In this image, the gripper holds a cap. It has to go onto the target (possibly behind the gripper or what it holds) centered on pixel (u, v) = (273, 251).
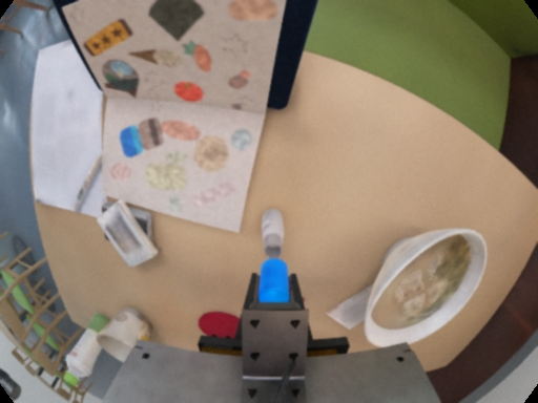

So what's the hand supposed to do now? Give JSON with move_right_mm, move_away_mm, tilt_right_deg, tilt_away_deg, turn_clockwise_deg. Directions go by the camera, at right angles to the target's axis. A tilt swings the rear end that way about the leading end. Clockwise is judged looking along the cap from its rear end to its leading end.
{"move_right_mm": -0.6, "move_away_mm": -3.3, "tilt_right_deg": 1, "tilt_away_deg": -3, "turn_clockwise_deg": 0}
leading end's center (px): (274, 268)
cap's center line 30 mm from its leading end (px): (273, 292)
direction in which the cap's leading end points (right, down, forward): [0.02, -0.39, 0.92]
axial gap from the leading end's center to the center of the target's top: 24.5 mm
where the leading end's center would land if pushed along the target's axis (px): (273, 253)
